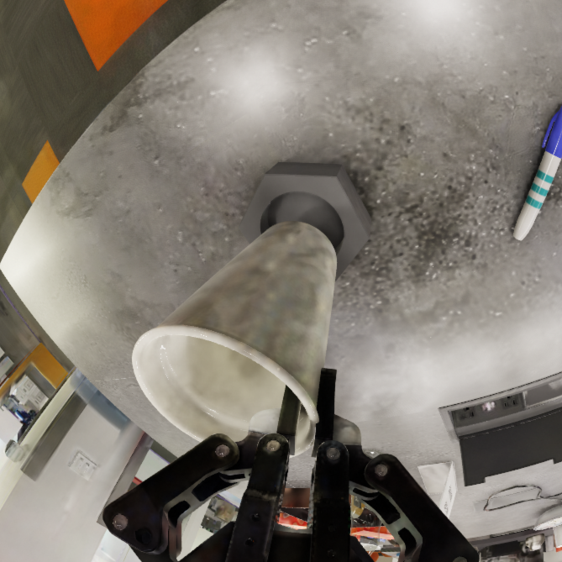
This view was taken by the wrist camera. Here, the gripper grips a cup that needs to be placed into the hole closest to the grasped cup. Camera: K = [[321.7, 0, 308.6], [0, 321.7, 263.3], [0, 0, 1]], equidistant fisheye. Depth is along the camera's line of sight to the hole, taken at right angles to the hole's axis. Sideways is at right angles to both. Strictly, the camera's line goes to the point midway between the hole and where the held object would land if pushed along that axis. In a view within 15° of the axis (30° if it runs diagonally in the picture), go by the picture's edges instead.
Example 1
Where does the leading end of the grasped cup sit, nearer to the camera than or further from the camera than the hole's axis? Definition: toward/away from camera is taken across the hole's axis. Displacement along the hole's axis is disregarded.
Further
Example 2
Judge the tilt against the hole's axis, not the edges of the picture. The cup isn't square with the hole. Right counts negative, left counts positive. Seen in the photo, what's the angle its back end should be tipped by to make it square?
-2°
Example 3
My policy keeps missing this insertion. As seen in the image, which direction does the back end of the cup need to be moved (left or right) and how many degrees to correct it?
Right, 2 degrees
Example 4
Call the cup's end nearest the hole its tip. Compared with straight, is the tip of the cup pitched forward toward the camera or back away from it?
The tip is pitched back away from the camera.
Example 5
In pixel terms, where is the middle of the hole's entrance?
(301, 232)
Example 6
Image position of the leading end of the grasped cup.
(296, 258)
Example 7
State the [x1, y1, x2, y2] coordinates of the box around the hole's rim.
[260, 191, 344, 268]
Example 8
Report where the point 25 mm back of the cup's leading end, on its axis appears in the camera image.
(288, 274)
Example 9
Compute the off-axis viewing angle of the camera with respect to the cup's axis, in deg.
31
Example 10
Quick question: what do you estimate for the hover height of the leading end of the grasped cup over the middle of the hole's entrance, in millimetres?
27
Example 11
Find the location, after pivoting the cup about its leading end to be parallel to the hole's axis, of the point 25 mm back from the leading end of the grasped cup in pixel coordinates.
(288, 276)
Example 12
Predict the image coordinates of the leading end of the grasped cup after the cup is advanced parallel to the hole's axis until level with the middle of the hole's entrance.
(303, 242)
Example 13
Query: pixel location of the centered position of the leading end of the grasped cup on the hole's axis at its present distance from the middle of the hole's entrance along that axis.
(293, 247)
